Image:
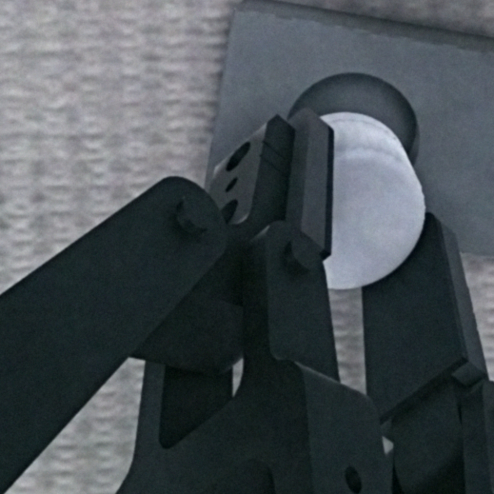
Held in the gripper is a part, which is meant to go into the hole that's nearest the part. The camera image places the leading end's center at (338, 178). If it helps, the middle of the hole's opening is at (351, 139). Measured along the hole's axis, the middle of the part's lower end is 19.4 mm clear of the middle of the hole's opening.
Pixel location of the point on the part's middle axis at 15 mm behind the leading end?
(349, 215)
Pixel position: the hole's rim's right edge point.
(419, 143)
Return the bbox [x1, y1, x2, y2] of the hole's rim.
[283, 73, 419, 205]
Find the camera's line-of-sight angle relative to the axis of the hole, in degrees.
19.7 degrees
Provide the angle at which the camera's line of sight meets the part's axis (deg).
30.1 degrees
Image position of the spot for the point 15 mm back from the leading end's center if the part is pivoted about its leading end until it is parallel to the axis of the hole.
(336, 208)
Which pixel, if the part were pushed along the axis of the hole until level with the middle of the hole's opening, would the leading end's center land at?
(341, 147)
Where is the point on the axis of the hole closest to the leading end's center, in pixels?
(350, 169)
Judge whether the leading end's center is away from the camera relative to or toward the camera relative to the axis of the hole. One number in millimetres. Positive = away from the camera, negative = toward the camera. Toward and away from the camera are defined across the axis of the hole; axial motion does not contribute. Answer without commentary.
2.1
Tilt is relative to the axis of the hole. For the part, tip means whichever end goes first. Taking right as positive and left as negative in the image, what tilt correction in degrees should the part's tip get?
10.6°
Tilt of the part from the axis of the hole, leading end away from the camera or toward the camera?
Toward
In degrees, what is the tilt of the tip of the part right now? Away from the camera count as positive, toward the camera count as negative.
-5.9°
